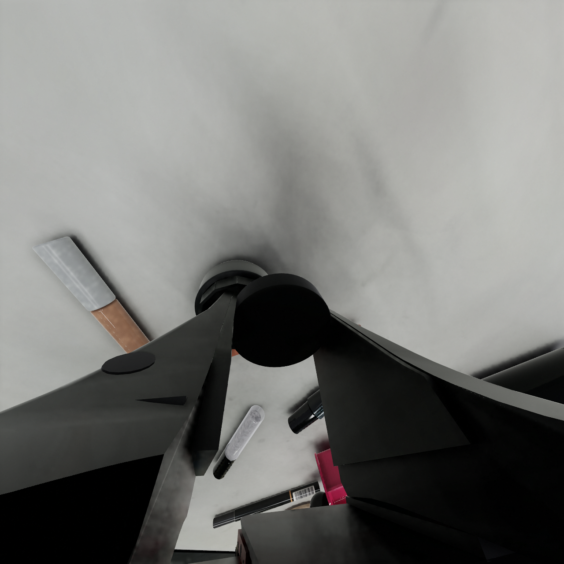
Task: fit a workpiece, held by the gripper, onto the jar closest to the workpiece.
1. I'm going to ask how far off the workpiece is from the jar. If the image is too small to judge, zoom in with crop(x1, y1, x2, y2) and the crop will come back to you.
crop(160, 200, 410, 450)
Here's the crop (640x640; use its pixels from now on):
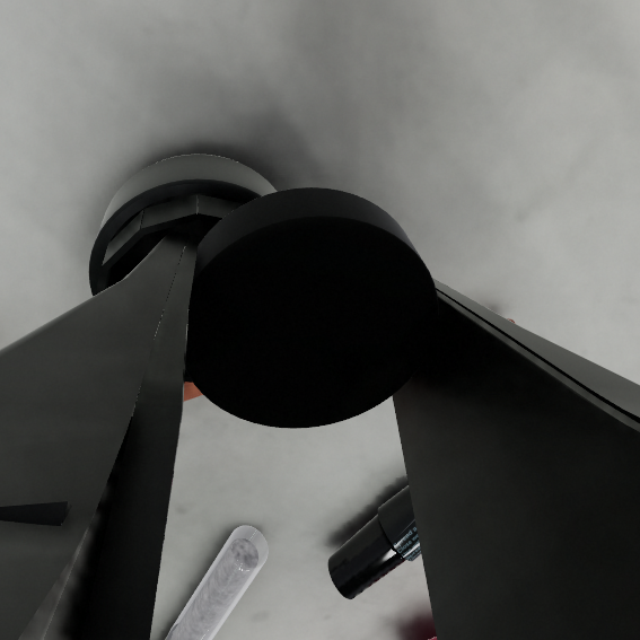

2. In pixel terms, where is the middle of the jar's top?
(201, 305)

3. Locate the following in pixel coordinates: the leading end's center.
(303, 293)

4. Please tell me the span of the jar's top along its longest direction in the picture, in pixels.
205 px

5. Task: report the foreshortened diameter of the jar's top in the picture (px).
166 px

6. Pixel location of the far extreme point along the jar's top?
(218, 381)

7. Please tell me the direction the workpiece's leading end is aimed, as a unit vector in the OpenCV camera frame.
[-0.14, -0.44, 0.89]

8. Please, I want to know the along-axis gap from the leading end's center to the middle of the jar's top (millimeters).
4.3 mm

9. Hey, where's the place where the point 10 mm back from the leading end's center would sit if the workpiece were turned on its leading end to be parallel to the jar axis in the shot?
(314, 324)

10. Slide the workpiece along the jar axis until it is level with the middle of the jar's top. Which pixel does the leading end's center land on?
(300, 282)

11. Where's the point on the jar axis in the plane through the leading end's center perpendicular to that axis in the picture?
(201, 318)

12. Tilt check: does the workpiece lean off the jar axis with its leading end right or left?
right

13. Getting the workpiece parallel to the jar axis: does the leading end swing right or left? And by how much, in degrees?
left, 3.6°

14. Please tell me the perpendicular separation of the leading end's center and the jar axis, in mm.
20.8 mm
